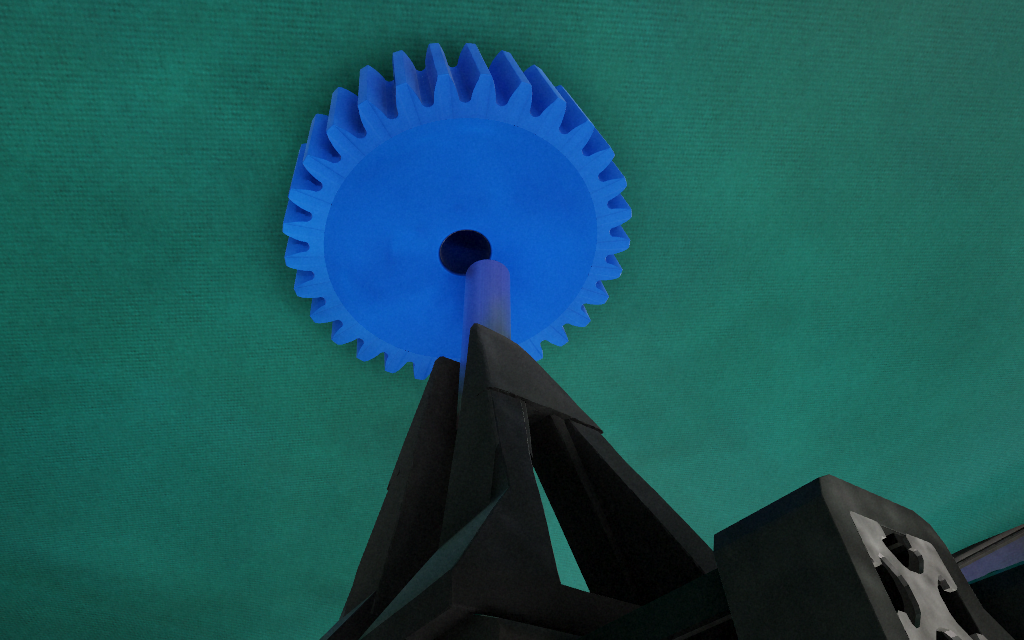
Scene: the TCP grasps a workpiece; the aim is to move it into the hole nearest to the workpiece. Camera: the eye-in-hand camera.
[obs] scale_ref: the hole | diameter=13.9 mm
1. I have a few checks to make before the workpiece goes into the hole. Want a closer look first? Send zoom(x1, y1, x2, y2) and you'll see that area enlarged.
zoom(380, 190, 550, 360)
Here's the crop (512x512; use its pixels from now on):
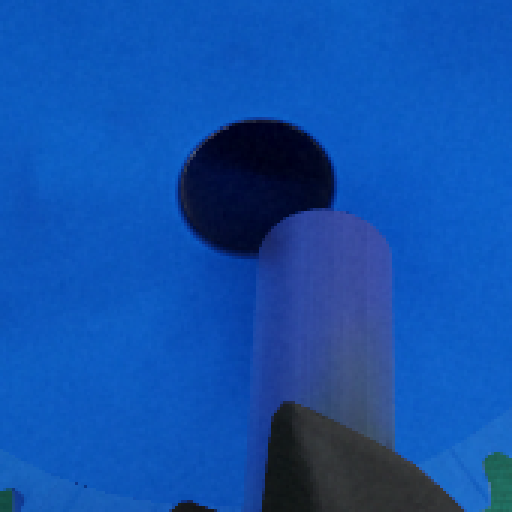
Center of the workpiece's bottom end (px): (325, 258)
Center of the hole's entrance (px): (257, 190)
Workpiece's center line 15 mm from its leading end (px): (322, 371)
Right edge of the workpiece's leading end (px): (390, 250)
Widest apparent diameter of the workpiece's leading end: 133 px
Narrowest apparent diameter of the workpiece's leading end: 102 px
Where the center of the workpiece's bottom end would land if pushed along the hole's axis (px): (311, 206)

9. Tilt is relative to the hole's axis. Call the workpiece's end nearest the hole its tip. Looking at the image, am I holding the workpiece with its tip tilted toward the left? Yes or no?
No

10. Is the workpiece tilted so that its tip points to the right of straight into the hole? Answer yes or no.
yes

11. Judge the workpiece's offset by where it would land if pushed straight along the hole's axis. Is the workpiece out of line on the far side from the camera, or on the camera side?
On the far side from the camera, 3.1 mm.

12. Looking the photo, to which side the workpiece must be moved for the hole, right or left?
Left

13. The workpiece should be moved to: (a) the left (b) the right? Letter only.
a

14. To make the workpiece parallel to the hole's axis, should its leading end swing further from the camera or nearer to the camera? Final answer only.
Further
